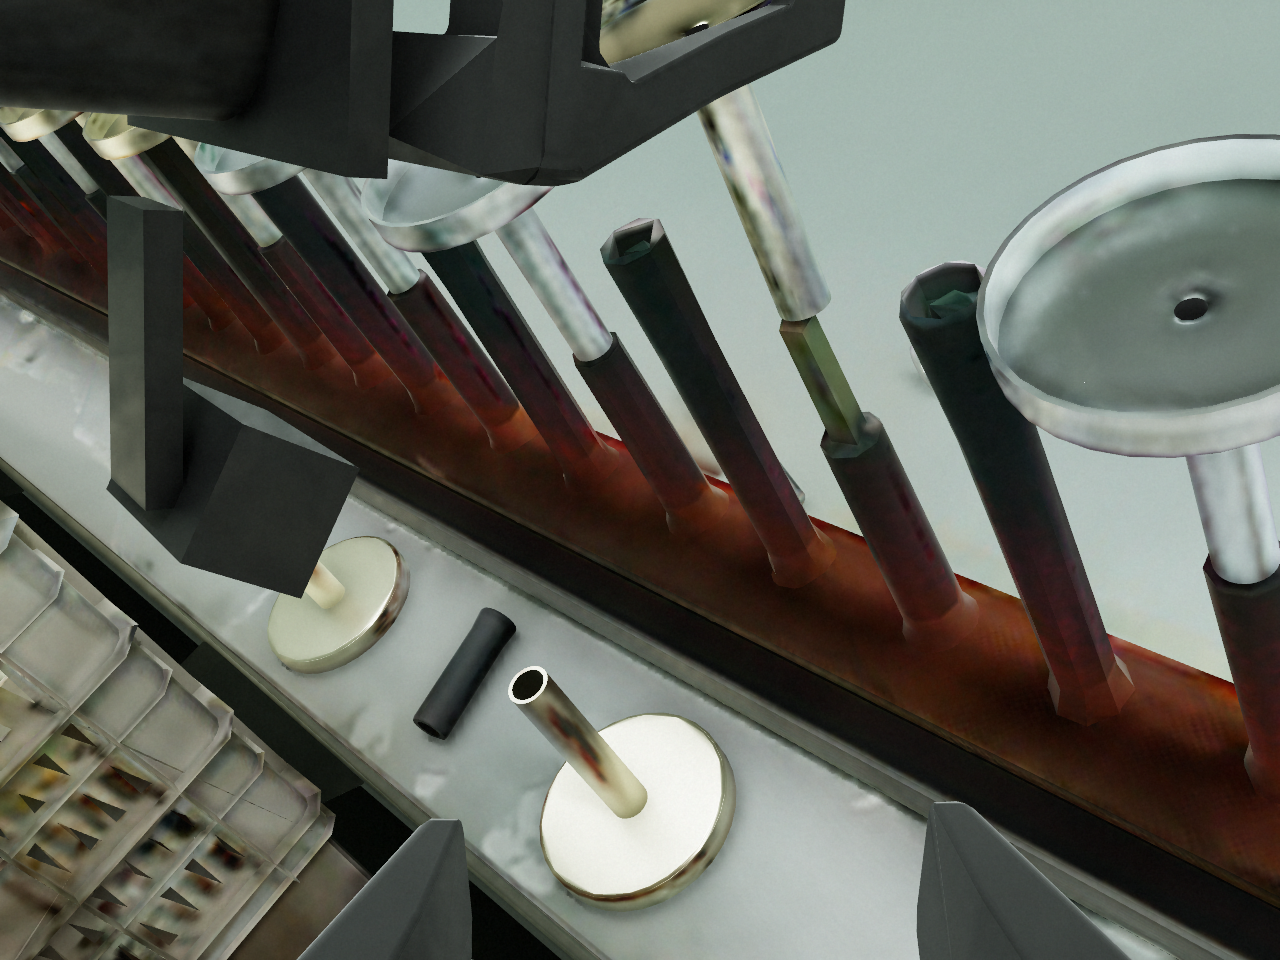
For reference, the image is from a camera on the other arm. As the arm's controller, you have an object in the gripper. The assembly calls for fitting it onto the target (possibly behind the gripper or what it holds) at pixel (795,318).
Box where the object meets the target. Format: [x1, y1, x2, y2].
[710, 150, 900, 340]
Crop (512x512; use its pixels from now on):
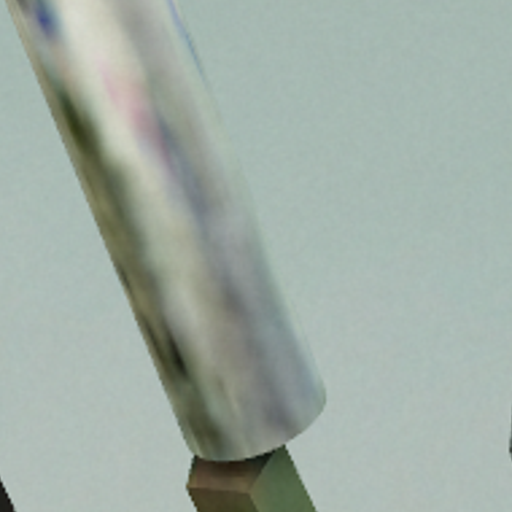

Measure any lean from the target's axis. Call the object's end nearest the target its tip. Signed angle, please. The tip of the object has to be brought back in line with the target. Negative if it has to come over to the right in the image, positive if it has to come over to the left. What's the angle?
-3°

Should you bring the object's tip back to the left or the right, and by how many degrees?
The right, 3°

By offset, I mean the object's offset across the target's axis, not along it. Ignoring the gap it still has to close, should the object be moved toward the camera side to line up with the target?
Yes

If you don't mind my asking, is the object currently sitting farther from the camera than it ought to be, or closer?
farther

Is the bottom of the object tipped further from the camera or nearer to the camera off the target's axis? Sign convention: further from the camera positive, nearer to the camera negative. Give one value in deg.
-7

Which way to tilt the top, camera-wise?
Toward the camera.

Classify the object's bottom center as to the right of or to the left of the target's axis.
right

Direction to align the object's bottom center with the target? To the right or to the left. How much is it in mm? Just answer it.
left, 3.4 mm
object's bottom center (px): (255,416)
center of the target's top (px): (229,455)
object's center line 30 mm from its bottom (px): (134,108)
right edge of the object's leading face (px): (324,386)
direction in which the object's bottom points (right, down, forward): [0.39, 0.74, 0.55]
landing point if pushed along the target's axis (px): (260,426)
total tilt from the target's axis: 8°
